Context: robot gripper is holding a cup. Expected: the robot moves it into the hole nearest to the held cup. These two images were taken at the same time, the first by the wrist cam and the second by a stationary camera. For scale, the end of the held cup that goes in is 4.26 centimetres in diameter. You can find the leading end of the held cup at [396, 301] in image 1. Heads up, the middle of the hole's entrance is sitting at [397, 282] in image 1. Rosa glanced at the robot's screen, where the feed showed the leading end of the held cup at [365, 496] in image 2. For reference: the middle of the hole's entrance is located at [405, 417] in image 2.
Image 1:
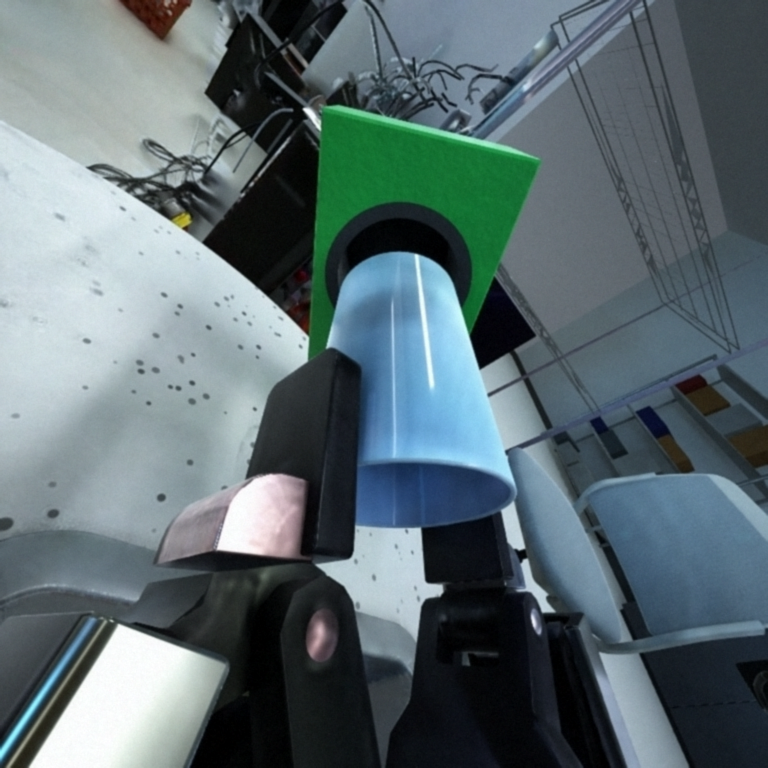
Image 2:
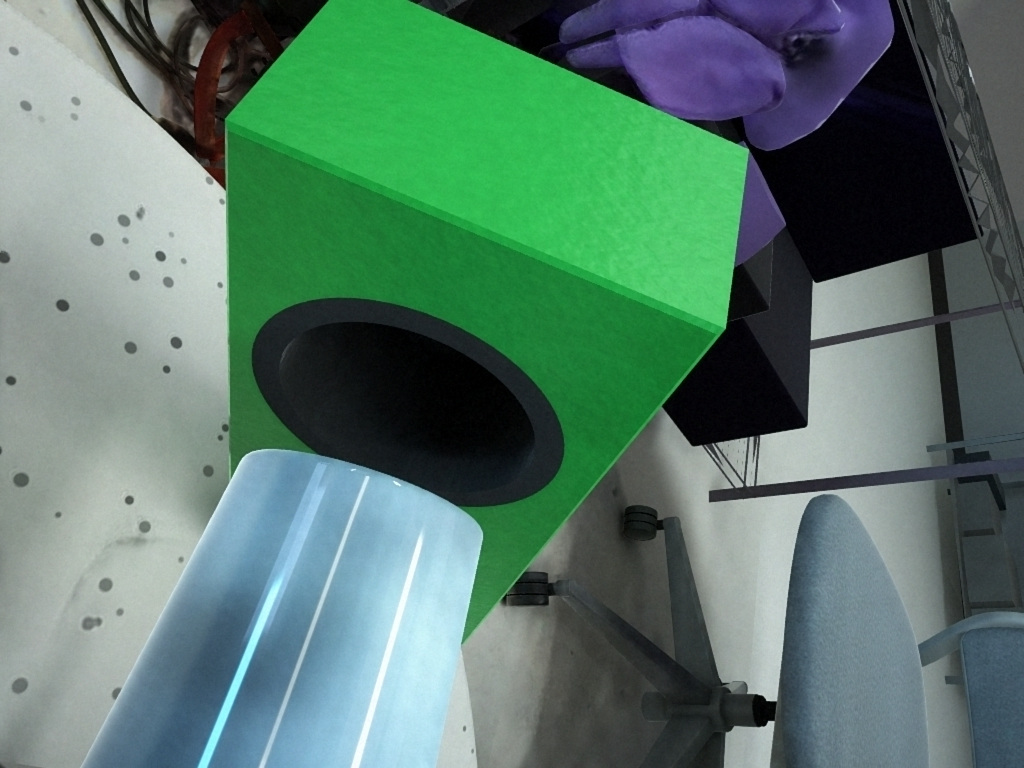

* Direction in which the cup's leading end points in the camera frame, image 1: [0.00, -0.82, 0.58]
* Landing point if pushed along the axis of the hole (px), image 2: [402, 413]
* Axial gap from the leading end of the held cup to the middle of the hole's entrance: 16 mm
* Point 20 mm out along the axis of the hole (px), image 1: [398, 308]
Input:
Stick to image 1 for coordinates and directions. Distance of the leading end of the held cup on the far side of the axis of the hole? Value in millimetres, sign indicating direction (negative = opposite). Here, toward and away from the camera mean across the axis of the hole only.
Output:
-1
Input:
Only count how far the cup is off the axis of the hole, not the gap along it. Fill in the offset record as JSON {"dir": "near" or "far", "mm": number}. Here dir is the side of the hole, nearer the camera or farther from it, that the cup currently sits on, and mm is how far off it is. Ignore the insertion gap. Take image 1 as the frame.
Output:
{"dir": "near", "mm": 1}
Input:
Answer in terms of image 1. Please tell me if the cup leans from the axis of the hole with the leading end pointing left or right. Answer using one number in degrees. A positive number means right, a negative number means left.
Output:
0
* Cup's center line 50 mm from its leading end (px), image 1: [400, 437]
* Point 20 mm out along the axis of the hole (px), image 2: [360, 519]
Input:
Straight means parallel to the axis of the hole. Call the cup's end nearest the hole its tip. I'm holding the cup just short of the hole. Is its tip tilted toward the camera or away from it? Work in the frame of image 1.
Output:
Toward the camera.
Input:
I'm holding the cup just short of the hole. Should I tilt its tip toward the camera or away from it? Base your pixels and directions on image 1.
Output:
Away from the camera.
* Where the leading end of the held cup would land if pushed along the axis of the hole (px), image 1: [396, 281]
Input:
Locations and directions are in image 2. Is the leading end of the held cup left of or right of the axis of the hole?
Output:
Left
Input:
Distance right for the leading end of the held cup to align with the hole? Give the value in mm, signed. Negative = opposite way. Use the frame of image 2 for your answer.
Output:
1
